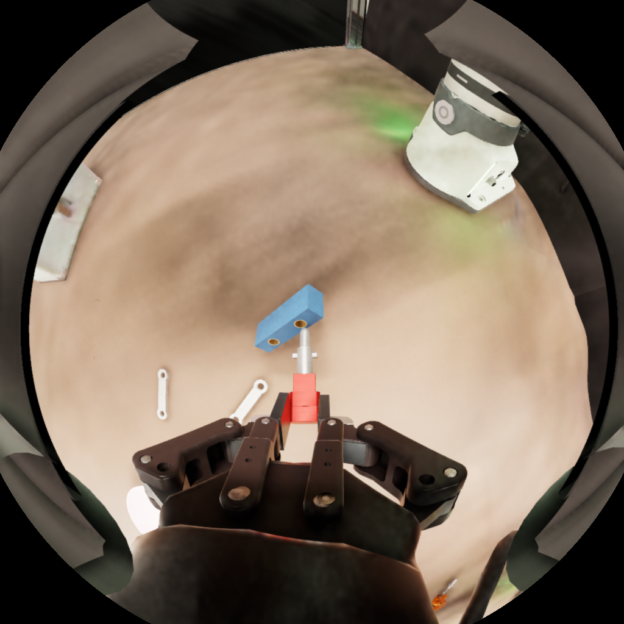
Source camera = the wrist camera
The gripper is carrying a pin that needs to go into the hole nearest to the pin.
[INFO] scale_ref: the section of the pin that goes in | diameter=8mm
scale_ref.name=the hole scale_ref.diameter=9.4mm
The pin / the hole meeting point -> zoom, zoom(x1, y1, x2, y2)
zoom(260, 310, 360, 410)
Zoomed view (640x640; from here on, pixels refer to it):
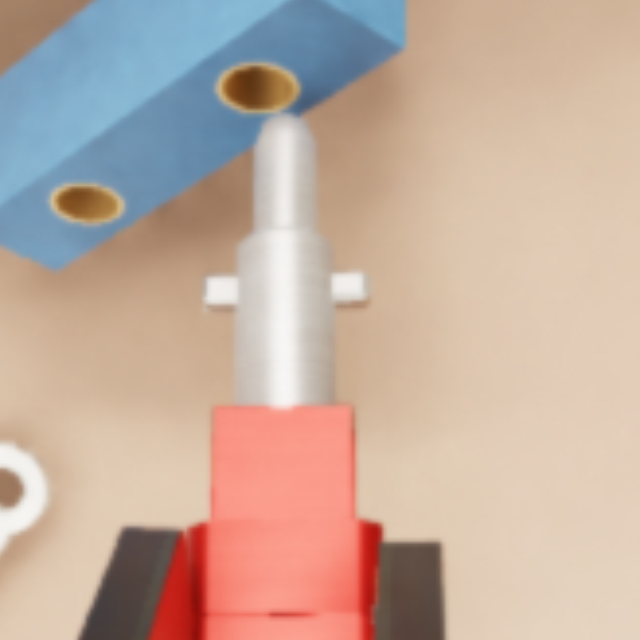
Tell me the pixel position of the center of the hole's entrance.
x=258, y=88
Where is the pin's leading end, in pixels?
x=285, y=124
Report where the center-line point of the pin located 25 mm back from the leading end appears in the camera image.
x=285, y=299
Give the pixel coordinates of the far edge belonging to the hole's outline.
x=257, y=110
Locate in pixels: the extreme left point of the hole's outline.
x=222, y=87
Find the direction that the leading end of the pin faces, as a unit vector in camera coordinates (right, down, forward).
[-0.01, -0.82, 0.57]
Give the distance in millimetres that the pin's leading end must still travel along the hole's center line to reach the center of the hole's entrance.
5 mm
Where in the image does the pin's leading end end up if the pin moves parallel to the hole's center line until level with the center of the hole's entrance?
x=286, y=91
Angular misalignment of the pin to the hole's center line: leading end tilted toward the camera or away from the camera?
toward
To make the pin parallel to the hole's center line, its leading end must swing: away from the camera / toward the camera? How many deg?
5.0 degrees away
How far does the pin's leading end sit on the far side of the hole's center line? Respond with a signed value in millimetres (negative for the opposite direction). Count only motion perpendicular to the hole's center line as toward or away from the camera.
0
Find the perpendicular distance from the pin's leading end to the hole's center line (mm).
4
